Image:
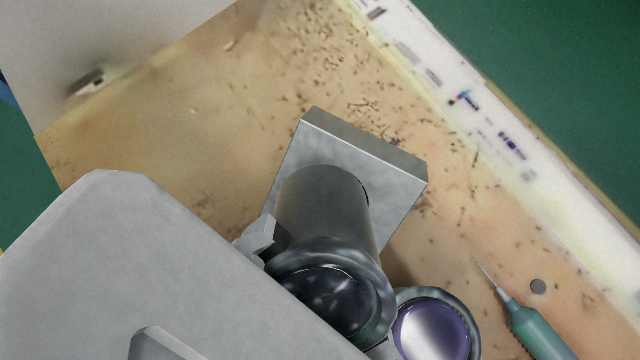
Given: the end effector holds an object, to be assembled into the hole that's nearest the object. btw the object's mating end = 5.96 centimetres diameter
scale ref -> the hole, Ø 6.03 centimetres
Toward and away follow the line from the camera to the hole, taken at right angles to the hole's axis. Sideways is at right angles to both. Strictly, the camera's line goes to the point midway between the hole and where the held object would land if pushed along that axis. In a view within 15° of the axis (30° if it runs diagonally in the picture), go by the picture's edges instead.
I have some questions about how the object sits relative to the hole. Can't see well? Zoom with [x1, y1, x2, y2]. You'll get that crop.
[180, 80, 430, 330]
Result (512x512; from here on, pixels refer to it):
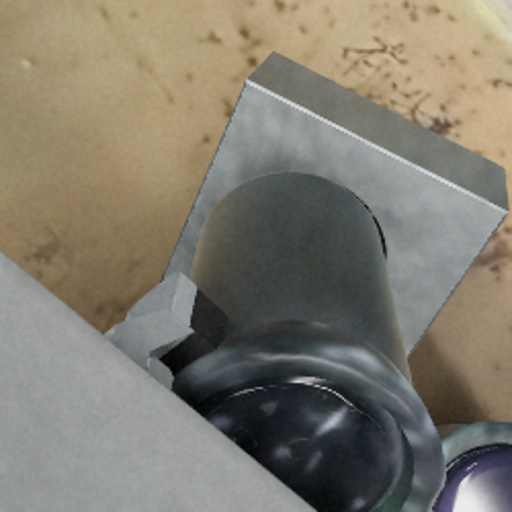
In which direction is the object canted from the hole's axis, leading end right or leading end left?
Left
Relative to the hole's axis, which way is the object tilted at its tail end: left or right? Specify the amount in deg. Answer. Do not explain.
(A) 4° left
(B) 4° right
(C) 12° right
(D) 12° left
C
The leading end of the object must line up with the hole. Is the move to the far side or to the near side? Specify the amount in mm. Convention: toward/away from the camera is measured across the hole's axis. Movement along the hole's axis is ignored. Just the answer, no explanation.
9 mm to the far side
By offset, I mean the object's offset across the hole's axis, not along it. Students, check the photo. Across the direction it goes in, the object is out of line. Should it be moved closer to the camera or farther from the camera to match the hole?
Farther
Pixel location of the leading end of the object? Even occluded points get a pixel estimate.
(289,250)
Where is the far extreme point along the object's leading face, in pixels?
(261,318)
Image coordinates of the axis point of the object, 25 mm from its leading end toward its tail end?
(289,292)
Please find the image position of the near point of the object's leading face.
(321,174)
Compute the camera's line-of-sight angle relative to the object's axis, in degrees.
30
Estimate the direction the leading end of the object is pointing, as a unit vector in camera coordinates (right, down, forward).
[0.01, -0.45, 0.90]
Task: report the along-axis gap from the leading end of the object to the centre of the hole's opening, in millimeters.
17
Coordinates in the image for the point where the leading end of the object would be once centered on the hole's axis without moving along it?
(291,275)
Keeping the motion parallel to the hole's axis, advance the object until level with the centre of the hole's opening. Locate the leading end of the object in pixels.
(300,226)
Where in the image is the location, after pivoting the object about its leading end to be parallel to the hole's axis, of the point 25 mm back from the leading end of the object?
(271,290)
